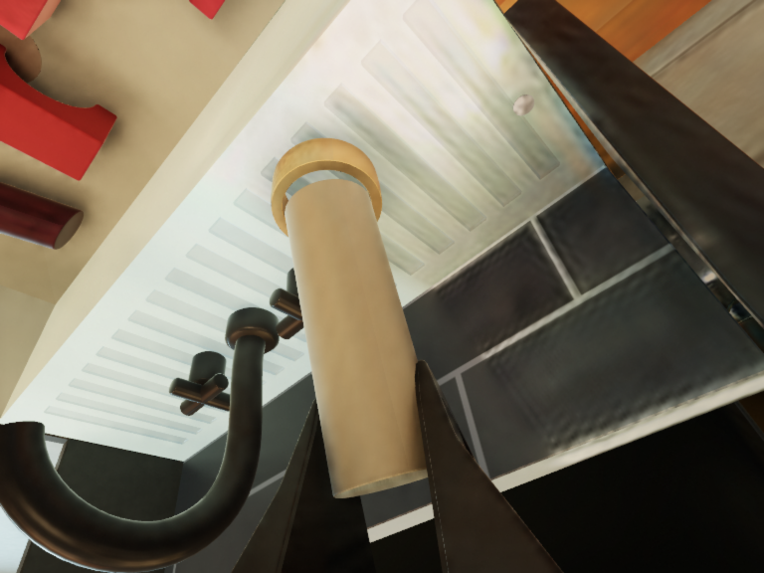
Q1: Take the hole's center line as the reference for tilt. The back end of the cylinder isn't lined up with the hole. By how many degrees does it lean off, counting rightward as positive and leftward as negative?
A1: +7°
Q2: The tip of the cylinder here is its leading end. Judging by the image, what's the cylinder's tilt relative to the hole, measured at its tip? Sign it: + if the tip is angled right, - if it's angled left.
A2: -7°
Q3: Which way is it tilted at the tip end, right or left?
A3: left
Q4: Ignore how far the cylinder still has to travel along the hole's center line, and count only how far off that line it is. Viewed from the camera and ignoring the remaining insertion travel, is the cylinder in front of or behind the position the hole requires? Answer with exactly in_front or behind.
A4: in_front
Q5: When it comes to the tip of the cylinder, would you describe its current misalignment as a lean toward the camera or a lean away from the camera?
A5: Toward
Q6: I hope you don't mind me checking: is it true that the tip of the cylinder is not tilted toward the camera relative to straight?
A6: No
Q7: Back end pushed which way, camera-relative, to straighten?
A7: Toward the camera.
